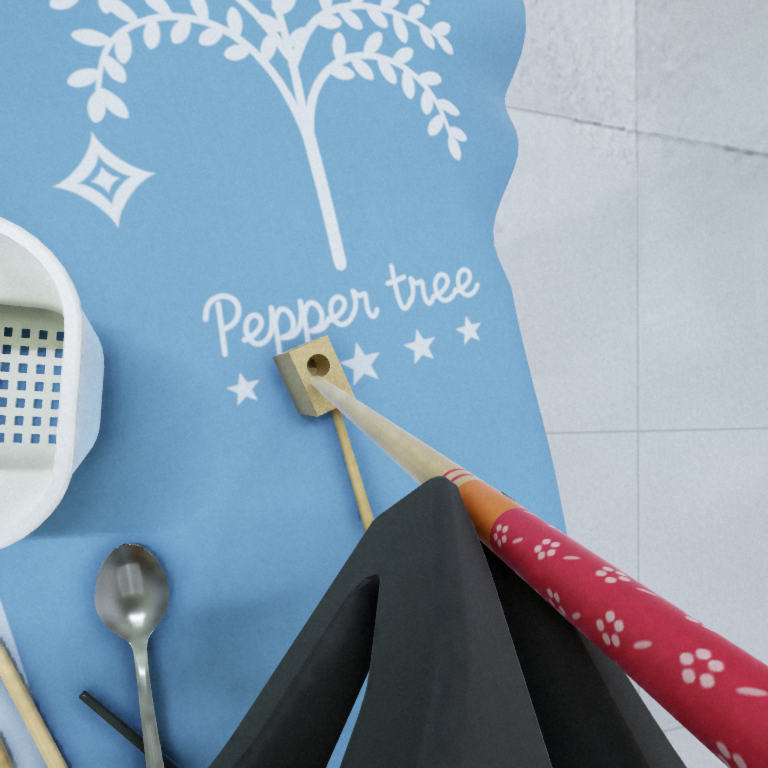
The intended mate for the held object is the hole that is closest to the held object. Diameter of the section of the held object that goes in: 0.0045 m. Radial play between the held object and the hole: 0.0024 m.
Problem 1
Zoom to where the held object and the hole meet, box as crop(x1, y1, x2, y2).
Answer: crop(260, 330, 360, 430)
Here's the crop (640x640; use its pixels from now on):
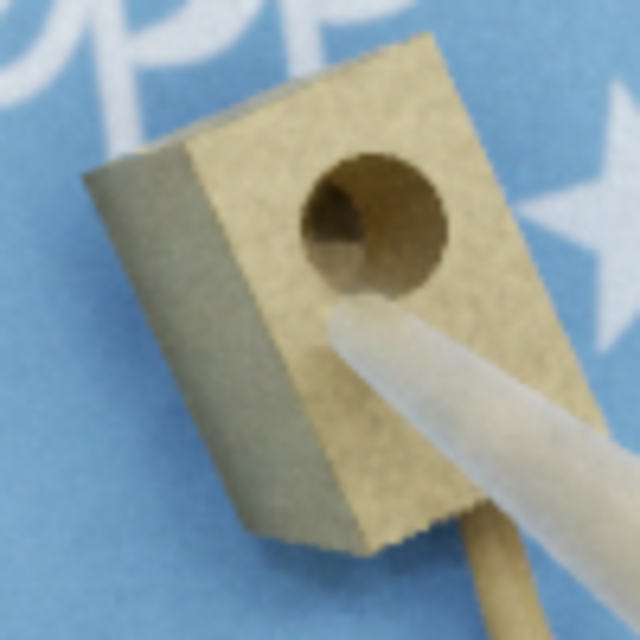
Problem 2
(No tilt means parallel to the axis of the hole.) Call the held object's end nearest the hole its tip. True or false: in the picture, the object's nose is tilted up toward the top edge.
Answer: True
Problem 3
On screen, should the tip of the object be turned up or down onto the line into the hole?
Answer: down
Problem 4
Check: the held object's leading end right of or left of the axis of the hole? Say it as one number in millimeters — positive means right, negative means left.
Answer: -4
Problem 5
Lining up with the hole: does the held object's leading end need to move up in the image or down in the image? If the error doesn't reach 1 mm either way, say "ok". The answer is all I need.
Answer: Up
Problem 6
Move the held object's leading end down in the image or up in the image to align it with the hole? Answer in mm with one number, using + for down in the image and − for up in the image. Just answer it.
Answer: -6
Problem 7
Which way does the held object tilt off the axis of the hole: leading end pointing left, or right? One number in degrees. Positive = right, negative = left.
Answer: 6
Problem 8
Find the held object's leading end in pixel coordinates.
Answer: [363, 327]
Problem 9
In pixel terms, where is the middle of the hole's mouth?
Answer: [374, 228]
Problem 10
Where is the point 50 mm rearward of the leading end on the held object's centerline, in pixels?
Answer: [508, 439]
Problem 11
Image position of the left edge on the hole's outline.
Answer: [300, 227]
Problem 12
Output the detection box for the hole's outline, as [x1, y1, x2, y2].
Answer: [301, 152, 447, 303]
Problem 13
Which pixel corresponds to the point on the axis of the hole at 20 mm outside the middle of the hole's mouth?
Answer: [456, 214]
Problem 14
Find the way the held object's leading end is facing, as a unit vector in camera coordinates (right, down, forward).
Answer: [-0.24, -0.11, 0.97]
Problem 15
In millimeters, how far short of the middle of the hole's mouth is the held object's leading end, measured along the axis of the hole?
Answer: Unclear when looking along the axis: probably 0 to 24 mm. A look from the side would settle it.
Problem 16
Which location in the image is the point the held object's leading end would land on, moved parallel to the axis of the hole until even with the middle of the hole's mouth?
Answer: [315, 330]
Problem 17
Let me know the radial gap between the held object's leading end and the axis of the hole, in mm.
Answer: 7 mm
